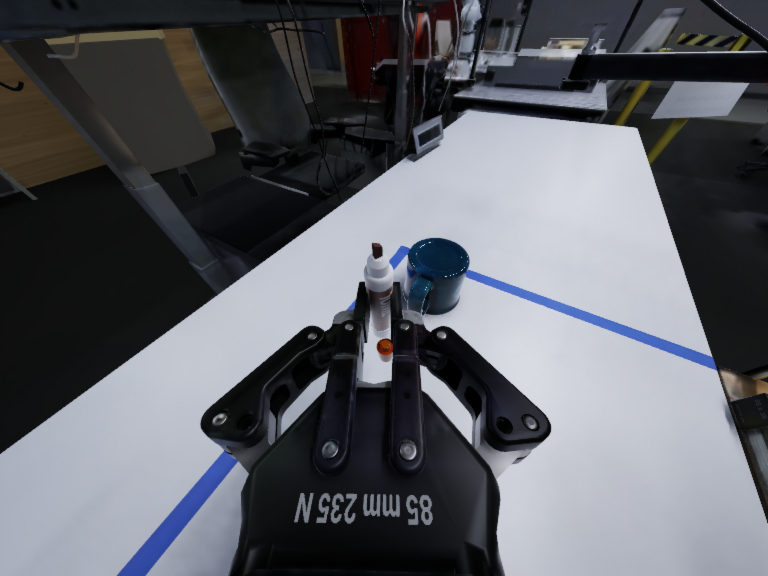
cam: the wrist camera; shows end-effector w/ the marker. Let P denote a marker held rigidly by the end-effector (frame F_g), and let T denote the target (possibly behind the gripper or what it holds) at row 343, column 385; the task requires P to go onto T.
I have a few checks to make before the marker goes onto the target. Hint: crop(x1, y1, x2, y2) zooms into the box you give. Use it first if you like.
crop(320, 280, 420, 380)
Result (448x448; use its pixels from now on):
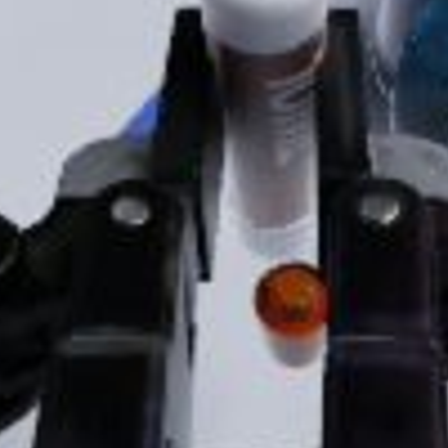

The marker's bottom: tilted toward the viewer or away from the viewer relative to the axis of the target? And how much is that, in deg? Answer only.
away, 10°

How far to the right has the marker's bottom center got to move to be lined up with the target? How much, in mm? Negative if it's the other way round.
3

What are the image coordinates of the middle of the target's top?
(293, 286)

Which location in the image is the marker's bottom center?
(276, 217)

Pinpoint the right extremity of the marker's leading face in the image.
(320, 215)

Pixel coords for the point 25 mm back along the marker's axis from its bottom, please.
(273, 167)

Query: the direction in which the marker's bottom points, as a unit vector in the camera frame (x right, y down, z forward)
[0.01, 0.52, 0.86]

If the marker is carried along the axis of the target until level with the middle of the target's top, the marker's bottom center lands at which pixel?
(280, 288)

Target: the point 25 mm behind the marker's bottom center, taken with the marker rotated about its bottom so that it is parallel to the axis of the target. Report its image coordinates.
(271, 146)
